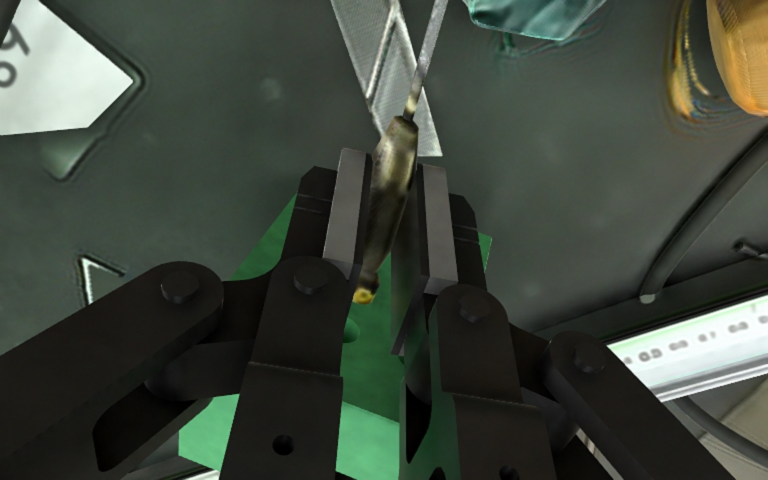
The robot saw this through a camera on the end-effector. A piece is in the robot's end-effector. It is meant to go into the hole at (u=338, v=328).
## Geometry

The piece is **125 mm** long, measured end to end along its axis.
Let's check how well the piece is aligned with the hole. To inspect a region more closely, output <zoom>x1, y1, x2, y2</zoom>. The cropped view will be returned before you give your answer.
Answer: <zoom>230, 190, 450, 410</zoom>
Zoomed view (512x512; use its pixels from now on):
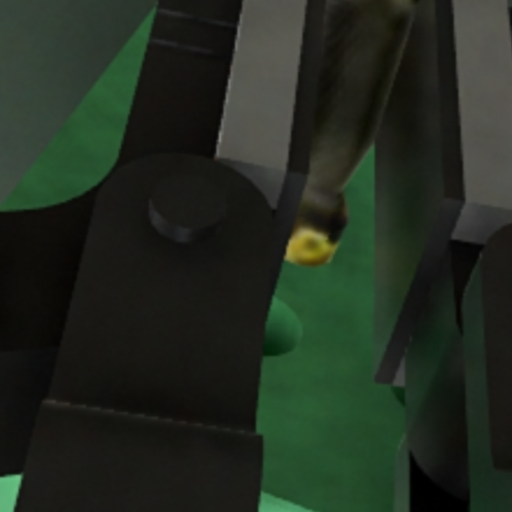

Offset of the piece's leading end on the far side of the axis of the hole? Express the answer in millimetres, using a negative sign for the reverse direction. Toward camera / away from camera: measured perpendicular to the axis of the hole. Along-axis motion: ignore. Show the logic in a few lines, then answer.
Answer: Leading end at [294, 245], hole at [253, 321]
Gap along the axis ≈ 4.9 mm
Pushed straight in, it lands at [285, 276]
Its miss has a component of 52.2 px farther from the camera
Scale that way ≈ 6.69 px/mm
Offset = 52.2 / 6.69 = 7.8 mm
Final answer: 7.8

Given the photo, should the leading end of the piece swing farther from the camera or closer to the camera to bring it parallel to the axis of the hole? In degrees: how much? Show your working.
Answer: If it were straight, the piece would be seen about 47° from end-on
It's seen about 45° from end-on
Its tail end leans 47 - 45 = 2° closer to the camera, so its leading end points farther from the camera
Final answer: 2 degrees closer

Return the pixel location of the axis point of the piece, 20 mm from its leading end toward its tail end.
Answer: [333, 107]

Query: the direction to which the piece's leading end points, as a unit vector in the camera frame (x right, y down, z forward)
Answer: [-0.22, 0.74, 0.64]

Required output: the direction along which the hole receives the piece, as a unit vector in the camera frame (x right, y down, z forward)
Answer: [-0.22, 0.76, 0.61]

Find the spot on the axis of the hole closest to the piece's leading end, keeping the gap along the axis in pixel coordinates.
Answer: [261, 290]
